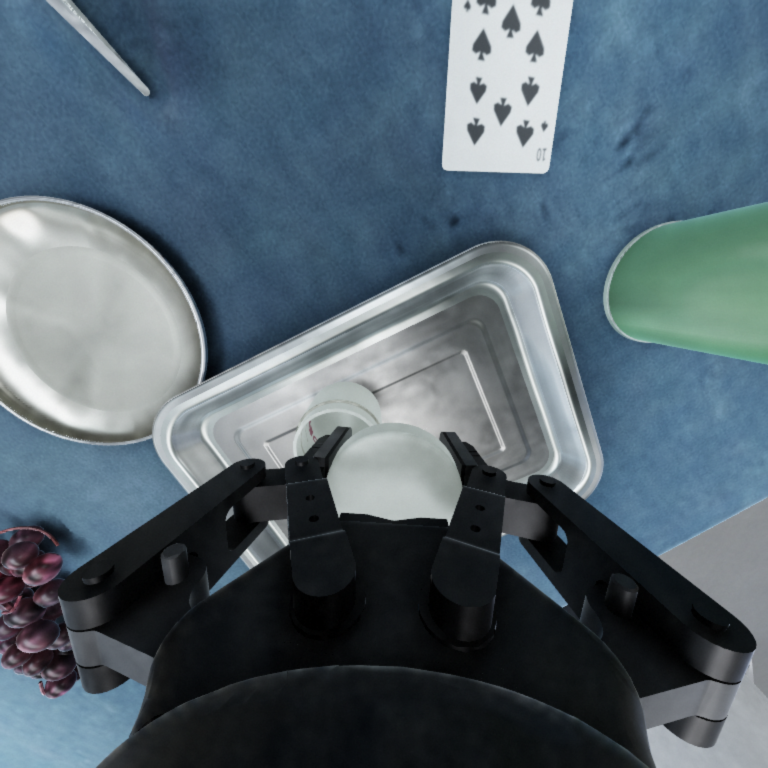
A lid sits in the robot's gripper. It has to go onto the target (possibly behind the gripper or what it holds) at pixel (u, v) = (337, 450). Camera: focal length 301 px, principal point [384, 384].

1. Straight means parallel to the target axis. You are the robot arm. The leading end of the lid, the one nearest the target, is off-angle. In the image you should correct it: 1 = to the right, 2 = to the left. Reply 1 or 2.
2
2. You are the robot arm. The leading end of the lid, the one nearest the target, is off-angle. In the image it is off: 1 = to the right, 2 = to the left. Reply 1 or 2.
1
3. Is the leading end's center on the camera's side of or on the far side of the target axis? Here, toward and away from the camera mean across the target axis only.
Camera's side
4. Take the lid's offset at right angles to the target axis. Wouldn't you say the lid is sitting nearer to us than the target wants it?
Yes
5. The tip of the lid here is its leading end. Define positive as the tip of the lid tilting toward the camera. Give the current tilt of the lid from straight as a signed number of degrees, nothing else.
-4
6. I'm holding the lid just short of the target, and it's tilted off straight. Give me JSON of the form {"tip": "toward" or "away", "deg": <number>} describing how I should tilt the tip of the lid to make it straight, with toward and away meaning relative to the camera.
{"tip": "toward", "deg": 4}
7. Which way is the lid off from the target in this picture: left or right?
right
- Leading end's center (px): [393, 482]
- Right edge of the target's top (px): [382, 452]
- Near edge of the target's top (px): [339, 408]
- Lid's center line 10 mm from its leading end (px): [393, 496]
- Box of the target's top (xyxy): [292, 408, 382, 488]
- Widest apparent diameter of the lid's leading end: 128 px
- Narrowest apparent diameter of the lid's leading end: 114 px
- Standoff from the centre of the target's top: 29.8 mm
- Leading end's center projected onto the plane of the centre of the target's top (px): [390, 446]
